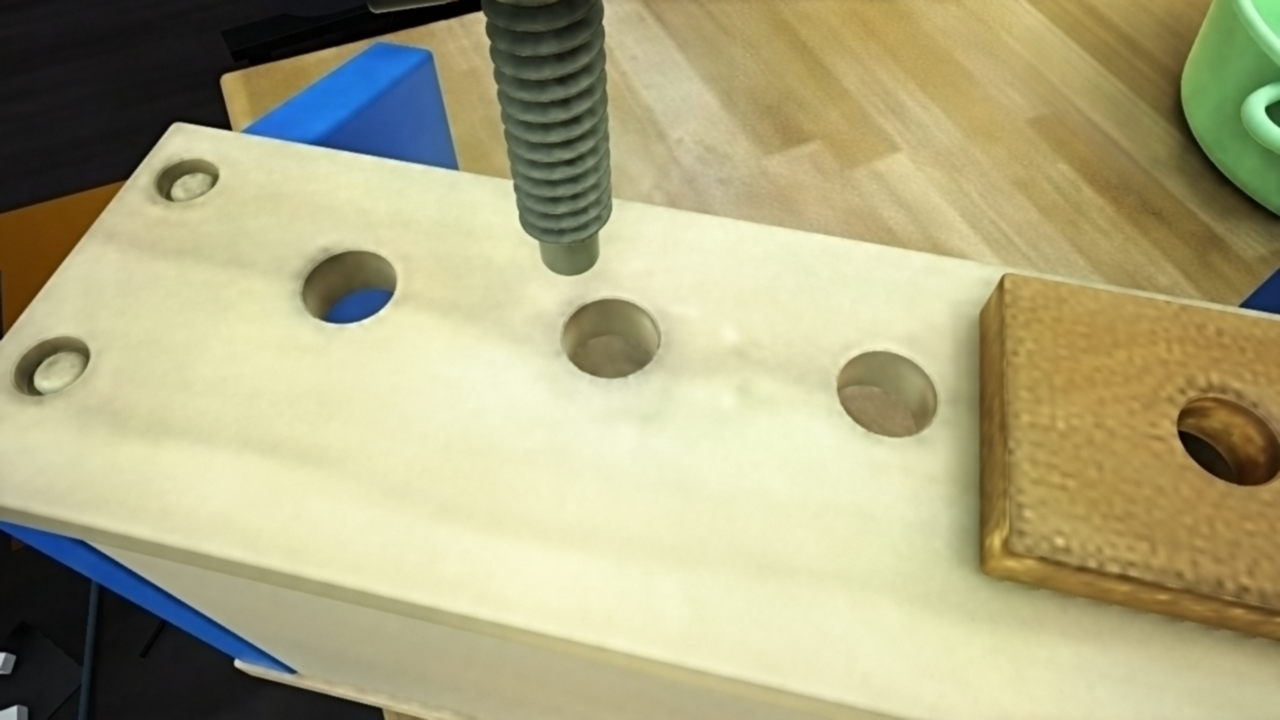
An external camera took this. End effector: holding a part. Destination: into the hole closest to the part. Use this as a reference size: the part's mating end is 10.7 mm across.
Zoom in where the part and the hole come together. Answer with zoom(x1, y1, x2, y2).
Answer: zoom(180, 0, 760, 580)
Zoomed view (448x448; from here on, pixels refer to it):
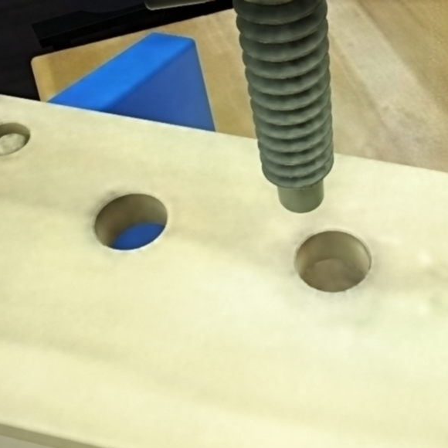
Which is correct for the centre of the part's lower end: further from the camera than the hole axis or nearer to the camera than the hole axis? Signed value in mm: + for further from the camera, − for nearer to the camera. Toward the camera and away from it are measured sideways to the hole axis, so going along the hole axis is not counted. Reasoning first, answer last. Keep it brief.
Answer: Leading end at [301, 197], hole at [332, 259]
Gap along the axis ≈ 18.9 mm
Pushed straight in, it lands at [307, 262]
Its miss has a component of 2.0 px nearer to the camera
Scale that way ≈ 4.4 px/mm
Offset = 2.0 / 4.4 = 0.5 mm
Answer: -0.5
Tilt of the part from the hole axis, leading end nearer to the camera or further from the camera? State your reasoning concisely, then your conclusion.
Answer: If it were straight, the part would be seen about 40° from end-on
It's seen about 42° from end-on
Its back end leans 42 - 40 = 2° further from the camera, so its leading end points nearer to the camera
Answer: Nearer
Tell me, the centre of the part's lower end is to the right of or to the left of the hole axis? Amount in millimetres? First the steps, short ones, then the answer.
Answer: Leading end at [301, 197], hole at [332, 259]
Gap along the axis ≈ 18.9 mm
Pushed straight in, it lands at [307, 262]
Its miss has a component of 25.1 px to the left
Scale that way ≈ 5.33 px/mm
Offset = 25.1 / 5.33 = 4.7 mm
Answer: Left, 4.7 mm
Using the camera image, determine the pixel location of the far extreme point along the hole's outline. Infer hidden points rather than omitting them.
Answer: [330, 229]
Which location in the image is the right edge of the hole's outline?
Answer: [369, 257]
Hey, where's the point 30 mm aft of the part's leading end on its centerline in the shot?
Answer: [283, 31]
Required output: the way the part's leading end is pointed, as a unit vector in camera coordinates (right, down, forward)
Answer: [0.00, 0.57, 0.82]
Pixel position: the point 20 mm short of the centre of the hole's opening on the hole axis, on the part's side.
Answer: [330, 189]
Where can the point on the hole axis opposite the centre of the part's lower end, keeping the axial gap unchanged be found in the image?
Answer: [330, 193]
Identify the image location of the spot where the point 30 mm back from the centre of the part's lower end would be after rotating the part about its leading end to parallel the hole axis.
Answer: [287, 37]
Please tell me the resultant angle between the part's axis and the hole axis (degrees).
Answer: 2 degrees
